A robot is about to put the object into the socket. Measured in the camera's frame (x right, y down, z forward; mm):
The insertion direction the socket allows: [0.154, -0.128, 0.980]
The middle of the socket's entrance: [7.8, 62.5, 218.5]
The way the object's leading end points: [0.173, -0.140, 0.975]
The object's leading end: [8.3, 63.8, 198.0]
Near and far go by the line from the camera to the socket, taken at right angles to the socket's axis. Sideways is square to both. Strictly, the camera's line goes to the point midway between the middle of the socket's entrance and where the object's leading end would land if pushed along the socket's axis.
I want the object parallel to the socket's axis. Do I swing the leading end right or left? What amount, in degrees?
1 degree left
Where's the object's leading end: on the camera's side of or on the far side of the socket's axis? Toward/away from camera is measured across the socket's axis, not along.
camera's side
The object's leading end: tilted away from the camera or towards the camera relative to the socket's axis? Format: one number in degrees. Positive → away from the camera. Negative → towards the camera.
-1
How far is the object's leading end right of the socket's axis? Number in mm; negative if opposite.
3.2
